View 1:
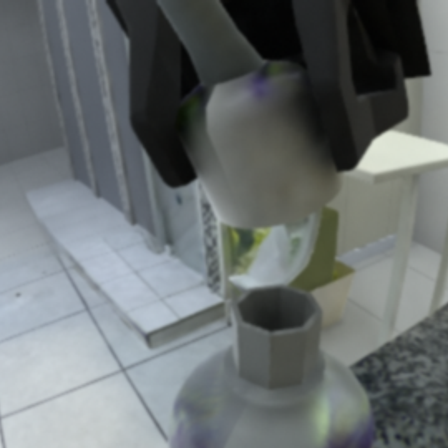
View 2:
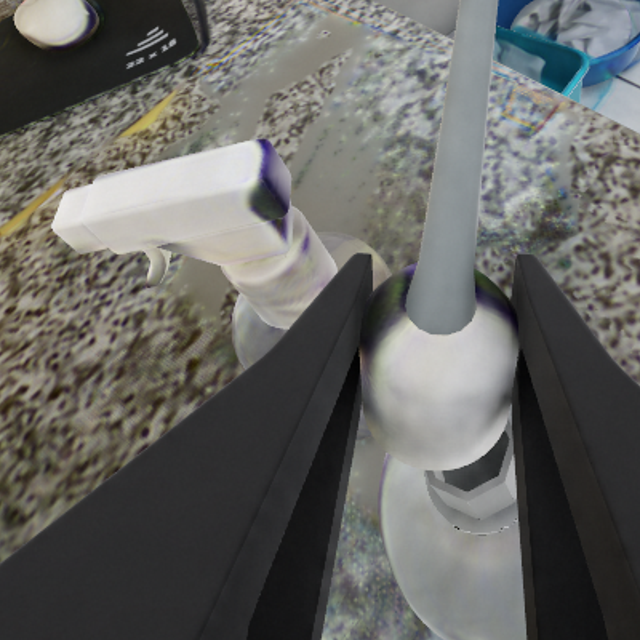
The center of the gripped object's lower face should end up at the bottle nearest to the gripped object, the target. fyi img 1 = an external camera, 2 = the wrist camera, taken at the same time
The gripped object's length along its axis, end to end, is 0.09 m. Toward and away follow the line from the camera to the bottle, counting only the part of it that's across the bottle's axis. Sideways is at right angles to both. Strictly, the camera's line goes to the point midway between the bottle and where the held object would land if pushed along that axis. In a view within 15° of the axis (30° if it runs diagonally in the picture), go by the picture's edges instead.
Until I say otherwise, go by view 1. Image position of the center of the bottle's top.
x=276, y=307

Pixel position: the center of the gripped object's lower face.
x=277, y=189

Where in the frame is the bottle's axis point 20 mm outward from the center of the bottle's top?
x=276, y=219

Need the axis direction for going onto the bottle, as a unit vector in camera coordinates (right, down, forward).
[0.12, 0.81, 0.57]

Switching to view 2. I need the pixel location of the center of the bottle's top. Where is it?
x=466, y=441

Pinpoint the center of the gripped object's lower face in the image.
x=436, y=393

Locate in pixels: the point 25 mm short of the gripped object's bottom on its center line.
x=441, y=296

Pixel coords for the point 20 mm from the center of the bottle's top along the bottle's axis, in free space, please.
x=444, y=404

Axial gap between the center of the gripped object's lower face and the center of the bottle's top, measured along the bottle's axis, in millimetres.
26 mm

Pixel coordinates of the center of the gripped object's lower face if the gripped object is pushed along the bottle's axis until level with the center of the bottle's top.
x=465, y=443

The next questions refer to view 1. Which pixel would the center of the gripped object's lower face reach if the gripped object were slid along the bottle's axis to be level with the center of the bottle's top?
x=277, y=306

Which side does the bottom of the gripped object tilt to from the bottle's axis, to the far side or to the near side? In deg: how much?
10° to the far side

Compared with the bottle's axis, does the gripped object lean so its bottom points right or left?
Right

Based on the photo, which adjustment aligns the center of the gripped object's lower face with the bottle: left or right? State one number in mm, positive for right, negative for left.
0

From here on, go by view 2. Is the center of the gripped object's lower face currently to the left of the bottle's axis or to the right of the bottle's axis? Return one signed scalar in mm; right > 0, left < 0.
0
